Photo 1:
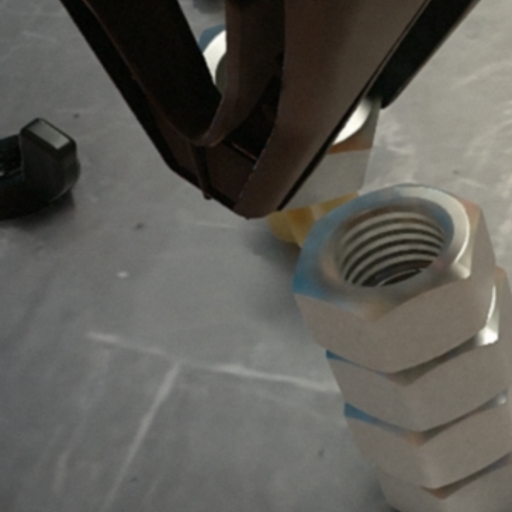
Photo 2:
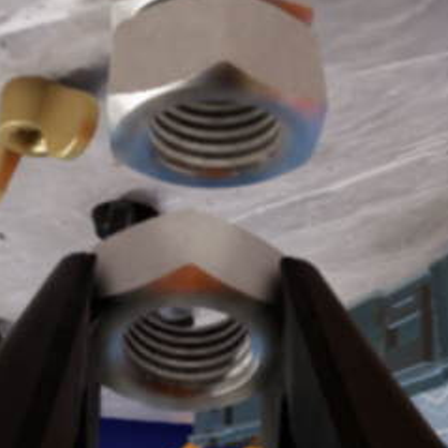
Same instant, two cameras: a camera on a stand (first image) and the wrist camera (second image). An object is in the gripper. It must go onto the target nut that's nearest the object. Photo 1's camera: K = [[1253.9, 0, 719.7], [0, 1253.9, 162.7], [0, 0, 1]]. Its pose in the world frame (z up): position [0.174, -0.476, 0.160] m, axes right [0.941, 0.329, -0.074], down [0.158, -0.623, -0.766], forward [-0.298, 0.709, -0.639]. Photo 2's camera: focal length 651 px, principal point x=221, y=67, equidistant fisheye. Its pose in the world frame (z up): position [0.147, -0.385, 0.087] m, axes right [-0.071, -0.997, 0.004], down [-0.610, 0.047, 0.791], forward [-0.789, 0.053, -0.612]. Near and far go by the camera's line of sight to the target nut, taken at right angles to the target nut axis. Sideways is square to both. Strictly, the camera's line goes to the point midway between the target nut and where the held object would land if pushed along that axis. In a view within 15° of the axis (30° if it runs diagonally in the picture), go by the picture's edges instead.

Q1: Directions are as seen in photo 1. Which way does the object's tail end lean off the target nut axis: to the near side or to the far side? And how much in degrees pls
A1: near side, 22°
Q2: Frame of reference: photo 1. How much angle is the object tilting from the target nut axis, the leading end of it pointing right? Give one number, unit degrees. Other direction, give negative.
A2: -16
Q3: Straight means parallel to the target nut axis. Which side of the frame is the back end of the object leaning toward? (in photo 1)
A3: Right
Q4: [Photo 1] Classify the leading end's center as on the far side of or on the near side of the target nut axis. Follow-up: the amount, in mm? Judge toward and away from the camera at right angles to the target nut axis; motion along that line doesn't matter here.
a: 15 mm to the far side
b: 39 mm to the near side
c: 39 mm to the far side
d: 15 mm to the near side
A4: a
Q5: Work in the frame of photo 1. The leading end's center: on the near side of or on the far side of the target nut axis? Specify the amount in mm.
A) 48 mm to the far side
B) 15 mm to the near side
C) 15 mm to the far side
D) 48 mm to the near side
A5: C
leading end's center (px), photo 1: x=280, y=137
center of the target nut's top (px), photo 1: x=388, y=240
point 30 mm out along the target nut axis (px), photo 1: x=325, y=52
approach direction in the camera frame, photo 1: [0.07, 0.77, 0.64]
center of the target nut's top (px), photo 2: x=213, y=144
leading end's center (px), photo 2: x=186, y=284
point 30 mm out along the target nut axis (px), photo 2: x=212, y=424
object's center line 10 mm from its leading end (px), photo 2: x=185, y=344
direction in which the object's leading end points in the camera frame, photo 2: [-0.03, -0.42, 0.90]
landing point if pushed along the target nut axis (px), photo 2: x=188, y=209
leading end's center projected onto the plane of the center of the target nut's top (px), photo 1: x=303, y=196
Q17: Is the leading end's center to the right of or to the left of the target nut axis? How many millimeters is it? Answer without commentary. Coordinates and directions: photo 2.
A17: left, 3 mm
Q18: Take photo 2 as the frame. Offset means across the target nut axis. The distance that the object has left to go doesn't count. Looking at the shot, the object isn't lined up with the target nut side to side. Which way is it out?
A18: Left
